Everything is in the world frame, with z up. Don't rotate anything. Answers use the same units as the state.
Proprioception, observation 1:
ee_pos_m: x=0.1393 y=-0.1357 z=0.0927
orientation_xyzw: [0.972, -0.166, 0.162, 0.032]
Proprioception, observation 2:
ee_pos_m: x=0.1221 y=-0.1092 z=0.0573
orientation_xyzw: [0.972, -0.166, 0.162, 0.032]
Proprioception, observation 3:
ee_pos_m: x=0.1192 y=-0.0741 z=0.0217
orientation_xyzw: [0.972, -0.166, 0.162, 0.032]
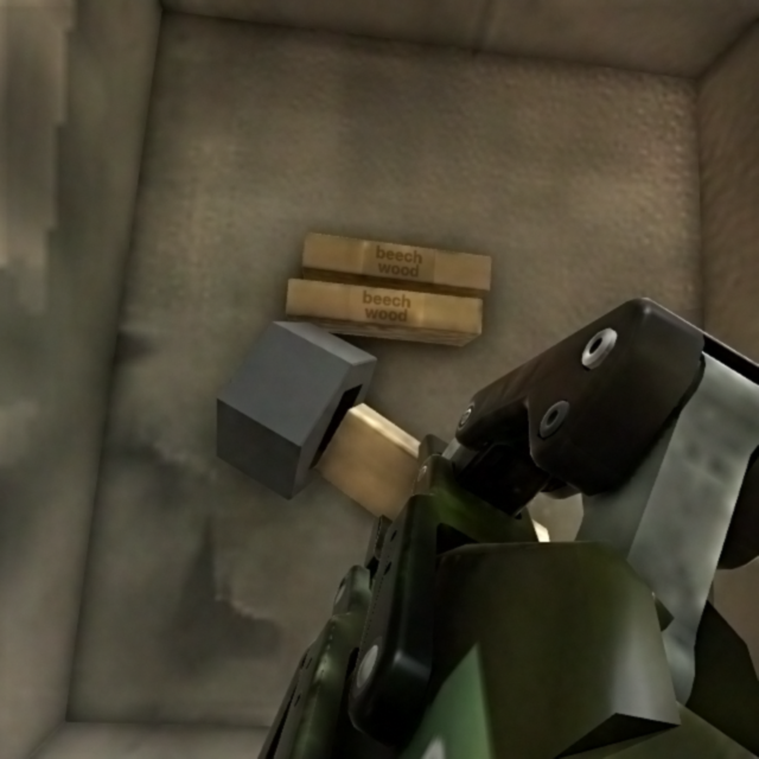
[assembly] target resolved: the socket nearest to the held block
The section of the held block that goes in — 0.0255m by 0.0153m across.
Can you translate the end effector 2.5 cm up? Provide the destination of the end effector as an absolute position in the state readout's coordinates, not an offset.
x=0.1192 y=-0.0741 z=0.0467
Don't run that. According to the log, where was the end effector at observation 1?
x=0.1393 y=-0.1357 z=0.0927
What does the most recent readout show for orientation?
[0.972, -0.166, 0.162, 0.032]
